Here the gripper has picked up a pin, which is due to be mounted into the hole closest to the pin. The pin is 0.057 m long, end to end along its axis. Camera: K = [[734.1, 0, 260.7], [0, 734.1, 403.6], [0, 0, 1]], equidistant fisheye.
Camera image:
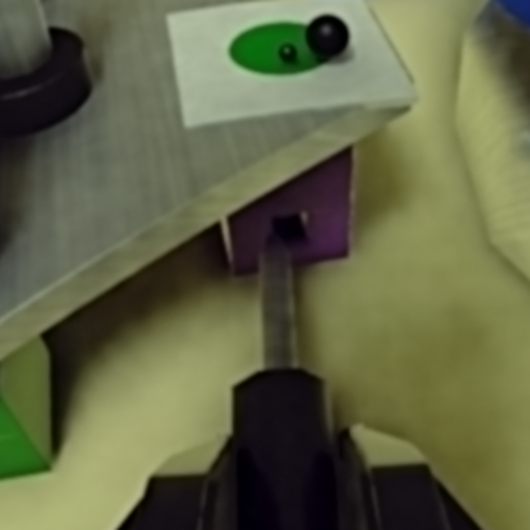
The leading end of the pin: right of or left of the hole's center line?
Left
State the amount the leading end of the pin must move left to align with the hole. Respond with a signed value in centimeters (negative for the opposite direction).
-0.3
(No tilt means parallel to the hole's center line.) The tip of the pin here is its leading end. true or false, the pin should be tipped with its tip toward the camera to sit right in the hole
false
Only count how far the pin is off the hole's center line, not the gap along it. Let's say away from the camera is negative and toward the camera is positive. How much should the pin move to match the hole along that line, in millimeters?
-4 mm
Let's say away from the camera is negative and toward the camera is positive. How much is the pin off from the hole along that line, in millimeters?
+4 mm
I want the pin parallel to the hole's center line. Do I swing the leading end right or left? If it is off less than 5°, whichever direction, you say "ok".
Left
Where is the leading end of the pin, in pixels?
(273, 236)
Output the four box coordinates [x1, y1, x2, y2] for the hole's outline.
[271, 214, 308, 245]
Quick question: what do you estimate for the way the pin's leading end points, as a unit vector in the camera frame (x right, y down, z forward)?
[-0.03, -0.89, 0.45]
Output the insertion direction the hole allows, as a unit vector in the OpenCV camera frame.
[-0.16, -0.84, 0.51]
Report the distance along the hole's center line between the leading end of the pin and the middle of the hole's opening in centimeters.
0.4 cm
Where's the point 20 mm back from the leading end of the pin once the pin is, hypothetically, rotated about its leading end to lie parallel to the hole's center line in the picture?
(296, 329)
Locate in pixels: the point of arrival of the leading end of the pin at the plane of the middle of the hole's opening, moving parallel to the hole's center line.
(269, 220)
